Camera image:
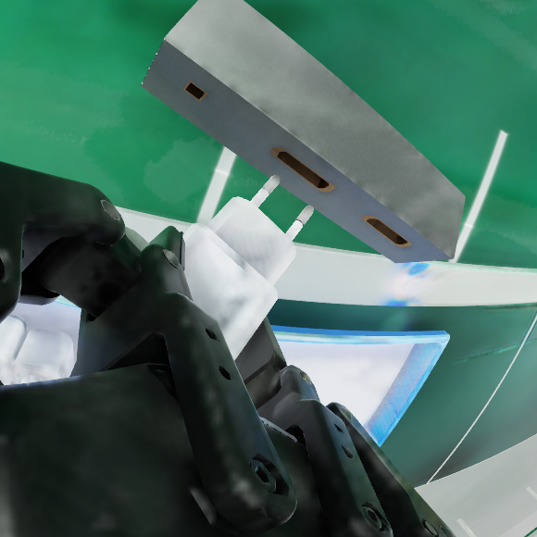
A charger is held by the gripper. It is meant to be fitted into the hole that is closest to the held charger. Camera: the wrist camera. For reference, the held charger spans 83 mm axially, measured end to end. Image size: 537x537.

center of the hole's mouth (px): [303, 170]
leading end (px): [295, 191]
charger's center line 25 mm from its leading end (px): [258, 236]
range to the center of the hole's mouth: 15.7 cm
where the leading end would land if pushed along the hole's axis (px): [304, 171]
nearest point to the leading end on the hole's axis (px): [294, 191]
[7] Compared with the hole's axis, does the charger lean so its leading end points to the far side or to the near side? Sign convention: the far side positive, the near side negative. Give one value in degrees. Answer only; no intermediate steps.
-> 6
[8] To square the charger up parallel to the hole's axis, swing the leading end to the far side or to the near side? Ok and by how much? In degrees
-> 6 degrees to the near side
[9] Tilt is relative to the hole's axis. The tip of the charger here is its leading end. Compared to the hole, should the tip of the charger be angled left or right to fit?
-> Left.
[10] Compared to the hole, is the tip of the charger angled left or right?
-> Right.
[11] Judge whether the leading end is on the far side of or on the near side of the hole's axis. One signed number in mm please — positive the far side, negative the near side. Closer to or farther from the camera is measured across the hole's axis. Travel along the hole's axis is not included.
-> 0.3
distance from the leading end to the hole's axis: 0.5 mm
